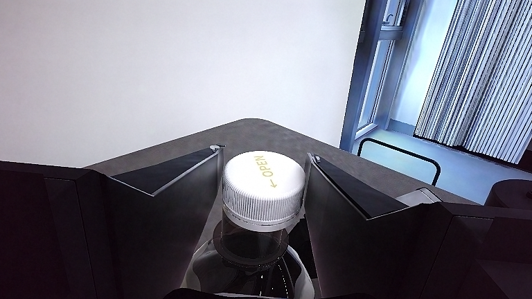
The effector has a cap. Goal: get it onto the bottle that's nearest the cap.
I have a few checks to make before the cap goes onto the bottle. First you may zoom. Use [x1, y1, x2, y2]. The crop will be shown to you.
[200, 120, 330, 250]
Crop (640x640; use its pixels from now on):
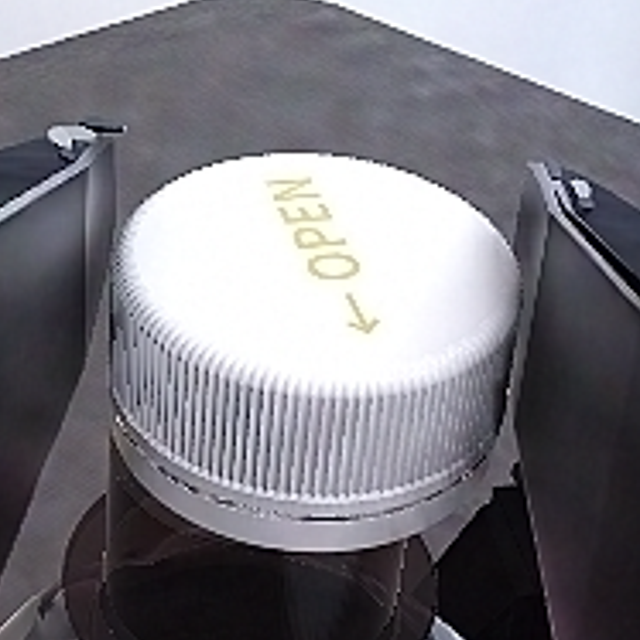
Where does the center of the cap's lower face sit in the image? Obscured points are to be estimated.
(304, 411)
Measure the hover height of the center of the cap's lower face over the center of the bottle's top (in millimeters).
3.6
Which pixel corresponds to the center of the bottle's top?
(265, 442)
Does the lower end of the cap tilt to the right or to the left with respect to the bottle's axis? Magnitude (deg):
1° right
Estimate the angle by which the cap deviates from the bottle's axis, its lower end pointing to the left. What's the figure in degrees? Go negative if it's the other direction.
-1
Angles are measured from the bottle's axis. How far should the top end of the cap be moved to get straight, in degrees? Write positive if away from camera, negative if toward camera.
+3°
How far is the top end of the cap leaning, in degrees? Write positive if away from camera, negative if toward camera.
-3°
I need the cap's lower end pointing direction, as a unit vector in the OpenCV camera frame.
[-0.08, 0.86, 0.50]
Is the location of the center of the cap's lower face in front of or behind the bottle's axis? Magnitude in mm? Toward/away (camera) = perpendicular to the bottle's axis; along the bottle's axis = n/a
0.2 mm in front
